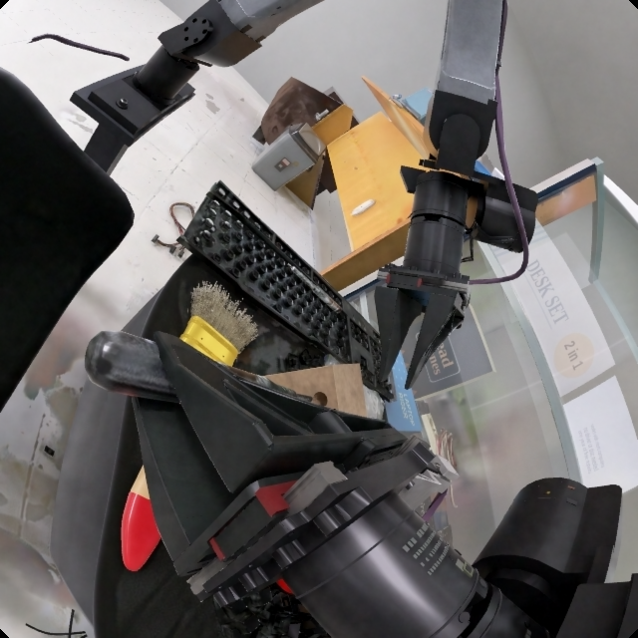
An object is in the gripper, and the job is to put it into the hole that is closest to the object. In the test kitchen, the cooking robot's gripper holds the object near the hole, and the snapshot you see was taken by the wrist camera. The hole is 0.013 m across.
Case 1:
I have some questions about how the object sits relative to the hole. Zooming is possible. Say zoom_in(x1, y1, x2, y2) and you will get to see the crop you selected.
zoom_in(260, 330, 360, 430)
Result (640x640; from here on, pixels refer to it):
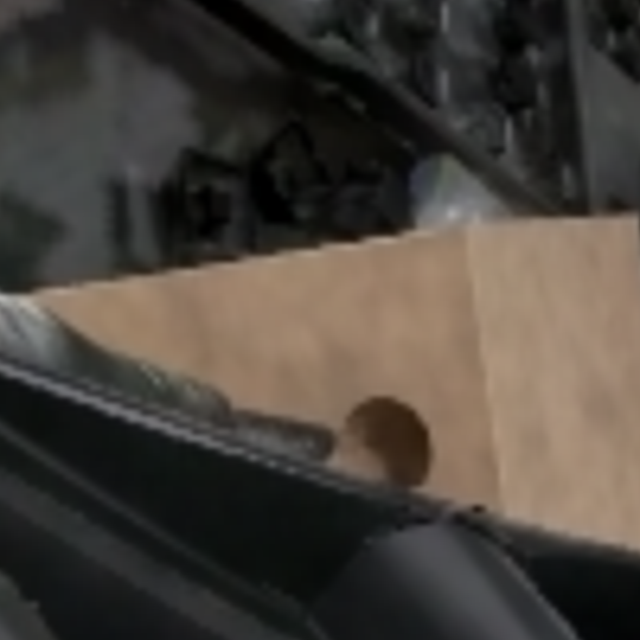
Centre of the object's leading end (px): (321, 443)
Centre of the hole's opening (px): (385, 450)
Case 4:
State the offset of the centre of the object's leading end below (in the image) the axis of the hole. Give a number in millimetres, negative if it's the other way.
-2.4
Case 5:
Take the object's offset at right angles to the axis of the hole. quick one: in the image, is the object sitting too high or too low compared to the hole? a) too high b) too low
a
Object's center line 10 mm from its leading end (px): (270, 436)
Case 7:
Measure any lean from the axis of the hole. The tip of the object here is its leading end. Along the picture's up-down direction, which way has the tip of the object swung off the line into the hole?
Downward
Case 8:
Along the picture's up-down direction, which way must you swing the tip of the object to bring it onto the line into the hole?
Upward
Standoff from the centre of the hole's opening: 12.0 mm
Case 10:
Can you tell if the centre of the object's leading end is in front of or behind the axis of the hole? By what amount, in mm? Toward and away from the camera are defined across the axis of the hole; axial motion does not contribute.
Behind, 0.3 mm
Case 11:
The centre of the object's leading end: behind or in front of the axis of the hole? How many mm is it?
Behind, 0.3 mm
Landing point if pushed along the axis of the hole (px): (378, 431)
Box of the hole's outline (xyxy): [339, 397, 432, 503]
